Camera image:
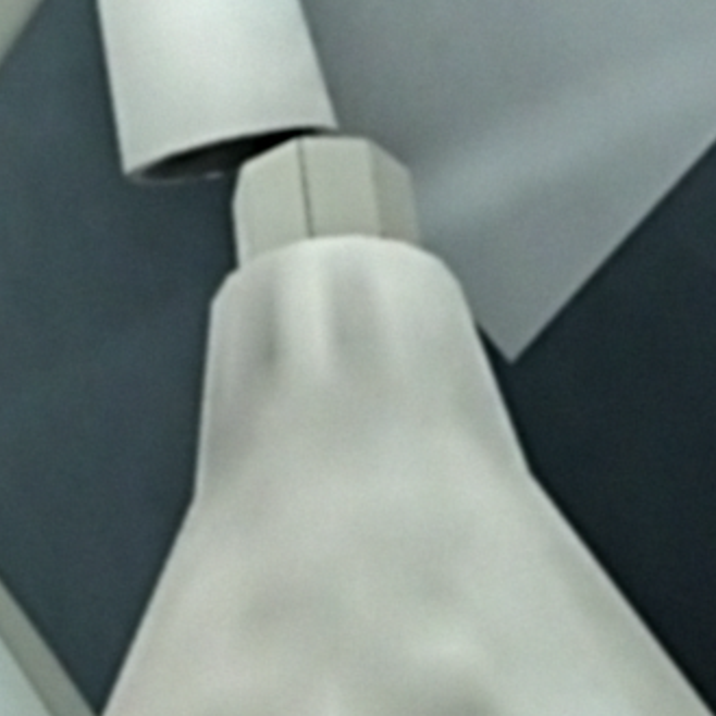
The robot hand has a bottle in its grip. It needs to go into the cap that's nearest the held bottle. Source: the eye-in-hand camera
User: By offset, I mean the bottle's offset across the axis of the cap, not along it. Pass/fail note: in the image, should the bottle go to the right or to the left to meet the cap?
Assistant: To the left
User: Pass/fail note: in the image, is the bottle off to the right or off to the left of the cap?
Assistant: Off to the right
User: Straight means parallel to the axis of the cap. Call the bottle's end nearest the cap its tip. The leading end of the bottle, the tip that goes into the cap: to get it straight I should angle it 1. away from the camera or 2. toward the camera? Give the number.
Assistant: 2
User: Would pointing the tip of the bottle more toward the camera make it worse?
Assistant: No
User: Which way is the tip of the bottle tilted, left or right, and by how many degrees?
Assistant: Right, 6 degrees
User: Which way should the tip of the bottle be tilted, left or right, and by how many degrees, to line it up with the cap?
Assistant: Left, 6 degrees
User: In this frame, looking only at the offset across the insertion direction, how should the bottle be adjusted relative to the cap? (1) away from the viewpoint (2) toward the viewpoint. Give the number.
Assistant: 1
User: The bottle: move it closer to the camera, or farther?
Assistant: Farther
